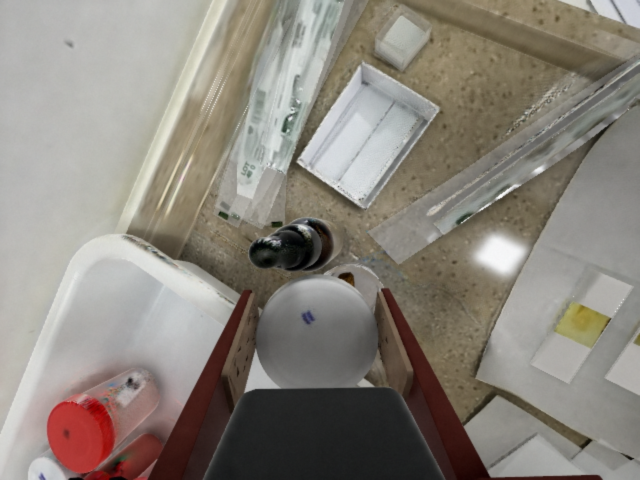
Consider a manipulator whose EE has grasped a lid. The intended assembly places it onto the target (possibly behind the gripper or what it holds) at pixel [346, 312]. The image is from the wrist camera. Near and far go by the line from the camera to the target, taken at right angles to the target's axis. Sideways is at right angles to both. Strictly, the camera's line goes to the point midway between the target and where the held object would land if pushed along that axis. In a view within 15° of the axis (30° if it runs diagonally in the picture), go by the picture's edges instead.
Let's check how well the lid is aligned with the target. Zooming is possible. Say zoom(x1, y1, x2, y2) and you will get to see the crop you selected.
zoom(180, 200, 430, 450)
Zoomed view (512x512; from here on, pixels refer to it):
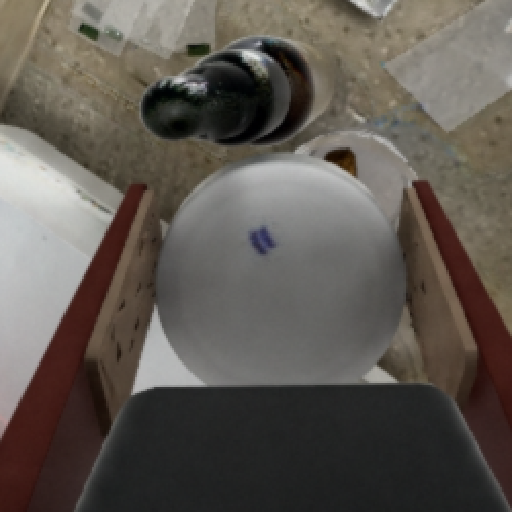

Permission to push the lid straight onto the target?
Not yet. Swing the lid's back end 12 deg to the left and 5 deg away from the viewer, pivoting on its leading end. Shift the lid 10.2 mm to the right and 4.0 mm toward the viewer. Then push it straight on.

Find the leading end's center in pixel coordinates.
[280, 268]

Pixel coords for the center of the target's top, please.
[340, 231]

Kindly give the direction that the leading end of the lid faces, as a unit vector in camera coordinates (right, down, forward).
[-0.02, -0.04, 1.00]

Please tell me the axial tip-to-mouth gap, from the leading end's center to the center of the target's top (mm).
26.7

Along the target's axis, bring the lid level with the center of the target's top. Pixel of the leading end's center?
[301, 228]
